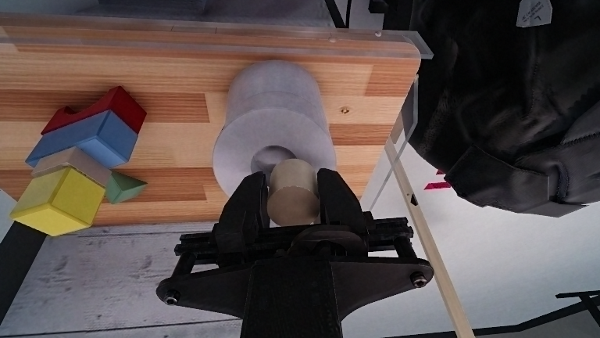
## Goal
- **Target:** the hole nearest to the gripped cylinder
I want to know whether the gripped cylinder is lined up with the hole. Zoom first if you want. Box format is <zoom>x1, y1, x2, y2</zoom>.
<zoom>190, 80, 330, 220</zoom>
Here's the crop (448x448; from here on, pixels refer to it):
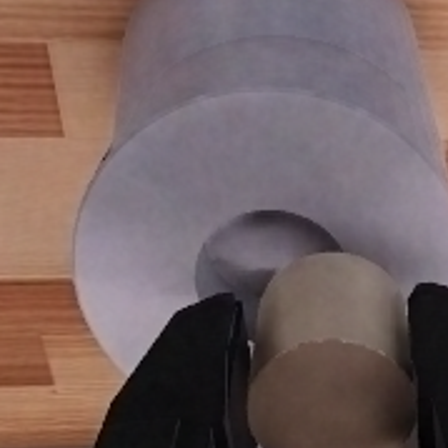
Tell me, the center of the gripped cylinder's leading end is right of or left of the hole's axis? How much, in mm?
right, 11.7 mm
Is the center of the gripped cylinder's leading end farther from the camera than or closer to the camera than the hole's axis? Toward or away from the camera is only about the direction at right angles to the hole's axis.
farther
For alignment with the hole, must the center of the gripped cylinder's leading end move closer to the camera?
yes
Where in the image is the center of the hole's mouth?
[272, 280]
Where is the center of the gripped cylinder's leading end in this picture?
[332, 316]
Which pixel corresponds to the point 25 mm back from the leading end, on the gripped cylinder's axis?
[332, 395]
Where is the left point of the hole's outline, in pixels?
[194, 277]
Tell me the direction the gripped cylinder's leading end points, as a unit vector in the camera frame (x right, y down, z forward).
[-0.02, -0.49, 0.87]
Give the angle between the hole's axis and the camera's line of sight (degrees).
30 deg
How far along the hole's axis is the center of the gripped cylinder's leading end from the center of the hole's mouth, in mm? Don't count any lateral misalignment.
8.2 mm
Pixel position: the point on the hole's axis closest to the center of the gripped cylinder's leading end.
[270, 302]
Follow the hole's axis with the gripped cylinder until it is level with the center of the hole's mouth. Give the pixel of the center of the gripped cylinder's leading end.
[332, 294]
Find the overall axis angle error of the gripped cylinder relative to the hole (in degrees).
1 deg
